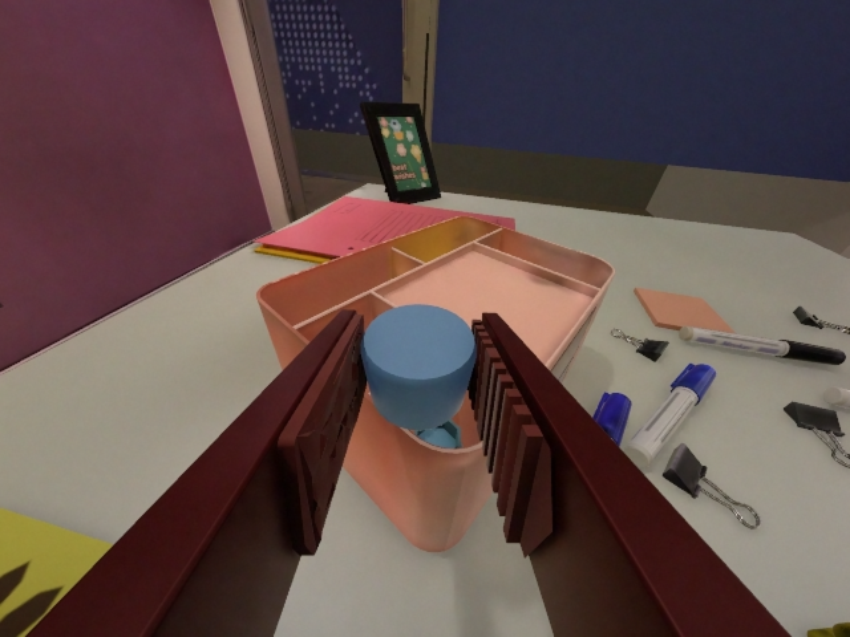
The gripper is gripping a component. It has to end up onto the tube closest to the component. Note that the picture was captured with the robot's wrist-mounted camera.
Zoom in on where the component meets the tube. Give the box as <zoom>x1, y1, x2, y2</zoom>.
<zoom>210, 240, 510, 540</zoom>
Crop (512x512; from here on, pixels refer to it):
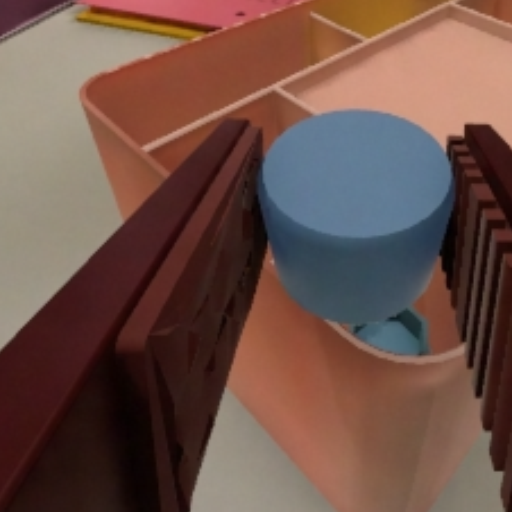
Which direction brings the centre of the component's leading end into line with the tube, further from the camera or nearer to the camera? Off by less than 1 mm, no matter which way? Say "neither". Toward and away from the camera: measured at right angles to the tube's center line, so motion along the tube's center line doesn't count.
further
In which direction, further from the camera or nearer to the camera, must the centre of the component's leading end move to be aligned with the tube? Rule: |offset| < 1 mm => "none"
further
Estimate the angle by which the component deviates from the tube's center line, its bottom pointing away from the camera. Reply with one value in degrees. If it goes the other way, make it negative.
1
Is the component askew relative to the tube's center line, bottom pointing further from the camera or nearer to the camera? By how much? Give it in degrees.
further, 1°
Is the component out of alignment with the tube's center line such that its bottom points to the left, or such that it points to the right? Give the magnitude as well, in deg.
right, 1°
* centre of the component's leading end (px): [355, 258]
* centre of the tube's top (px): [388, 332]
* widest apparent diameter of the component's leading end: 154 px
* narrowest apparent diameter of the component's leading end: 127 px
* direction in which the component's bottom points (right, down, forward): [-0.03, 0.78, 0.62]
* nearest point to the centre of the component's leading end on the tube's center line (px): [407, 205]
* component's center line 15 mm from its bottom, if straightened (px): [359, 193]
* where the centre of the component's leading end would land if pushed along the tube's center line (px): [347, 384]
